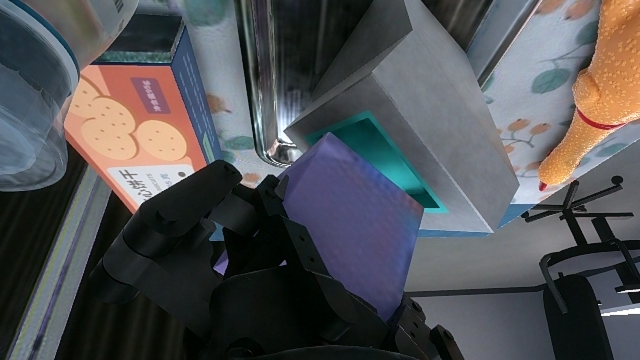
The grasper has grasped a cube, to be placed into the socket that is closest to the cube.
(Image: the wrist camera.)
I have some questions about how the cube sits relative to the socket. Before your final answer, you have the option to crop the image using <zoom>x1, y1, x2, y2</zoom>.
<zoom>290, 50, 550, 310</zoom>
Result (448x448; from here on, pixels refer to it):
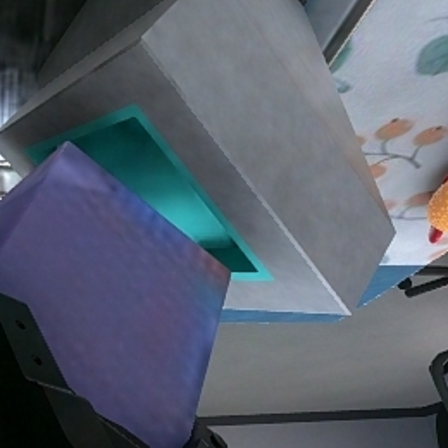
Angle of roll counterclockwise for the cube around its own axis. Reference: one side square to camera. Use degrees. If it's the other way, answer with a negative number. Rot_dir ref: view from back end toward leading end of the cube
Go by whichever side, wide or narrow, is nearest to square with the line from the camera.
-19.2
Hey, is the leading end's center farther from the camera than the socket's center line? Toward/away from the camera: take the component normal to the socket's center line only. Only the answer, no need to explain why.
no
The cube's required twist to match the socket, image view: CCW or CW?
CW
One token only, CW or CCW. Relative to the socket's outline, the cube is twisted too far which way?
CCW
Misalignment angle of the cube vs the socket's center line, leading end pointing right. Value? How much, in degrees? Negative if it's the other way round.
-11.5
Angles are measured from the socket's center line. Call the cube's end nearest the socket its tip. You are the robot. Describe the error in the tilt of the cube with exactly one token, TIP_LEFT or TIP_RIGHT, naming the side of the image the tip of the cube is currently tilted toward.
TIP_LEFT
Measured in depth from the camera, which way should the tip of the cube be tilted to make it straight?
Toward the camera
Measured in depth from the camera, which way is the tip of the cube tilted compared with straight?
Away from the camera
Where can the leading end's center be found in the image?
(89,245)
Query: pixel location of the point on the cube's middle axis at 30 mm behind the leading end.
(57,311)
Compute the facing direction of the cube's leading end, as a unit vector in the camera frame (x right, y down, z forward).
[0.38, -0.69, 0.61]
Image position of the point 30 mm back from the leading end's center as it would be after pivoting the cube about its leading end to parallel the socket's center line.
(36,308)
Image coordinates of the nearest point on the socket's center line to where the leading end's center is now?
(94,255)
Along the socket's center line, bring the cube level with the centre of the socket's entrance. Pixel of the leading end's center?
(129,197)
